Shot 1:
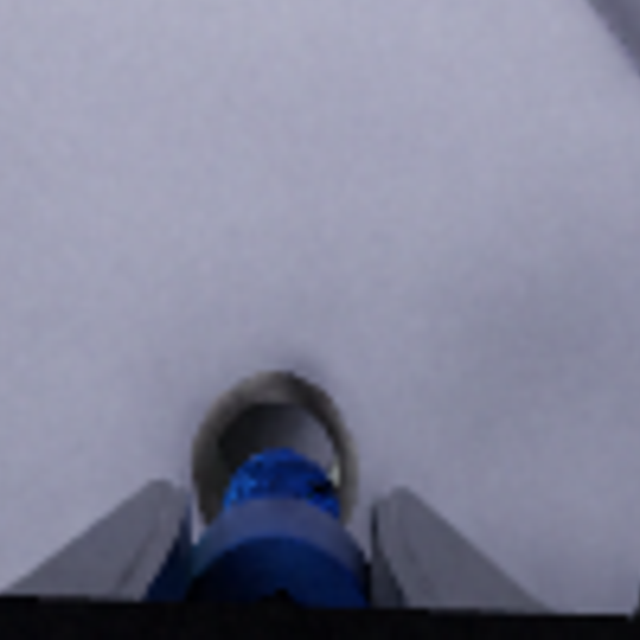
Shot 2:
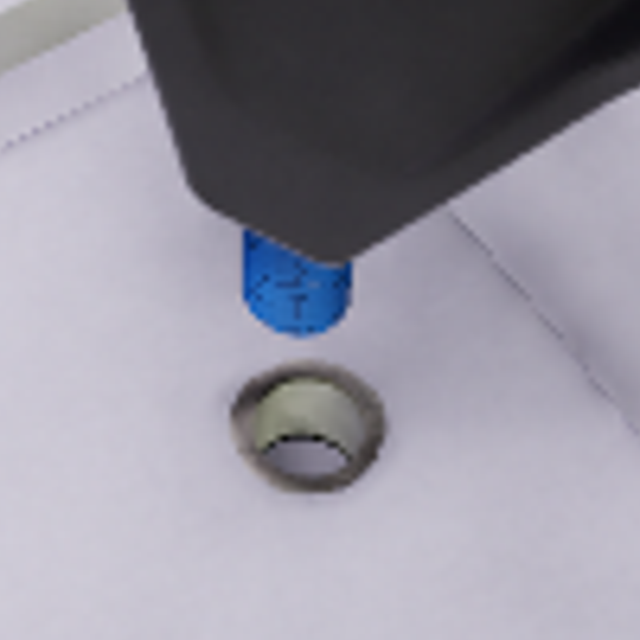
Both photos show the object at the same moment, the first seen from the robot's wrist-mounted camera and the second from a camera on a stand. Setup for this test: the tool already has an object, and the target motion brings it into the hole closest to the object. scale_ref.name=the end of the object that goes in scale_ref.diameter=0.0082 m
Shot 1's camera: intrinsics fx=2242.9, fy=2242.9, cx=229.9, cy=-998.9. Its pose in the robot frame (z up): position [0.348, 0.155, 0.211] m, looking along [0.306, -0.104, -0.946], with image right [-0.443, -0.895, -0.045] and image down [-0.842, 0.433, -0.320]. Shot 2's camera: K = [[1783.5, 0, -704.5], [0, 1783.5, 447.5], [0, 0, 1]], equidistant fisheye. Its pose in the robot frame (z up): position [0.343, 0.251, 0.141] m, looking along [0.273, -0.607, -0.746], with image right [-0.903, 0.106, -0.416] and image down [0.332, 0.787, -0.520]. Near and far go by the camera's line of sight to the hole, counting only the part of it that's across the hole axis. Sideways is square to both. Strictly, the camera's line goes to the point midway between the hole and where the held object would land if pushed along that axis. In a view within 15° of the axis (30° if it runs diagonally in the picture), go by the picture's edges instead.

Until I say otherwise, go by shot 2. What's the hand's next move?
Shift the object 1.6 mm right and 0.8 mm toward the camera. Then push it straight in.

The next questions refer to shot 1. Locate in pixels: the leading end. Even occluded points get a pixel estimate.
(281, 515)

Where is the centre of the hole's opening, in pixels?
(274, 471)

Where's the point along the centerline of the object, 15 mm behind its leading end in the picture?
(277, 587)

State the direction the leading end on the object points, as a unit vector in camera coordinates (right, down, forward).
[0.04, 0.33, 0.94]

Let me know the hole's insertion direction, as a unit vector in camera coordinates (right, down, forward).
[0.05, 0.32, 0.95]

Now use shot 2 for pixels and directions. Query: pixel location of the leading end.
(296, 293)

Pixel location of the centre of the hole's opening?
(308, 425)

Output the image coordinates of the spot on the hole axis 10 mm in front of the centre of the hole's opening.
(314, 354)

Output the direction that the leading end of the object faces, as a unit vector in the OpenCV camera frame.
[0.43, 0.52, 0.74]

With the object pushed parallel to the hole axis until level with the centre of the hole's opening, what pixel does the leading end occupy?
(289, 415)

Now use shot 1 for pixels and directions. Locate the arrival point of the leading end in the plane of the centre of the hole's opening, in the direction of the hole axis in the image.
(286, 446)
